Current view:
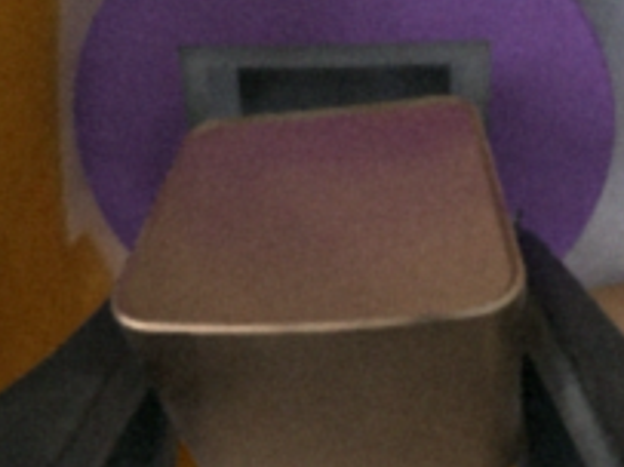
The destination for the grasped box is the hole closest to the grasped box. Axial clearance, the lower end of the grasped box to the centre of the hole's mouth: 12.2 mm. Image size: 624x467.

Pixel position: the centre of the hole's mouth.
(337, 165)

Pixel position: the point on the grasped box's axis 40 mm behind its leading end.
(335, 389)

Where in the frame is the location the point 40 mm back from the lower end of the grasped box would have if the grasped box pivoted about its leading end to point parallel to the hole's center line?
(328, 376)

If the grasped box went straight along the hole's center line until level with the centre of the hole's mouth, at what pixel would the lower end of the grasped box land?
(349, 167)

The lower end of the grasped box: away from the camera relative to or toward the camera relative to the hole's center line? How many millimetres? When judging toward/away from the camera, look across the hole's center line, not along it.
Away, 0.2 mm

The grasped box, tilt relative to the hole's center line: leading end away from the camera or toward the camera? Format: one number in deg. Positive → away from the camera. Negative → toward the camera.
-3.7

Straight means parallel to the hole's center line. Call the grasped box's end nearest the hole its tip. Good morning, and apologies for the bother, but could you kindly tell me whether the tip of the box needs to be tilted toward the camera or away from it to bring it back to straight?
Away

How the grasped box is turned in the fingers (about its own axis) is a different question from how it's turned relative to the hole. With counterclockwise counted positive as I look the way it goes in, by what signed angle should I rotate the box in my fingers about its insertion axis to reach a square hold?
-7.7°

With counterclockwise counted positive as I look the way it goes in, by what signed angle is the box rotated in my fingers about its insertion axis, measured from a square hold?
7.7°

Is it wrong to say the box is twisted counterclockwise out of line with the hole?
No

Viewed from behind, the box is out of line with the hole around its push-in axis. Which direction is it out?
Counterclockwise

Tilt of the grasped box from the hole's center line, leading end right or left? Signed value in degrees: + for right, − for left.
-1.6

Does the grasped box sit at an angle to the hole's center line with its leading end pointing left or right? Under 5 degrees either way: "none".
none
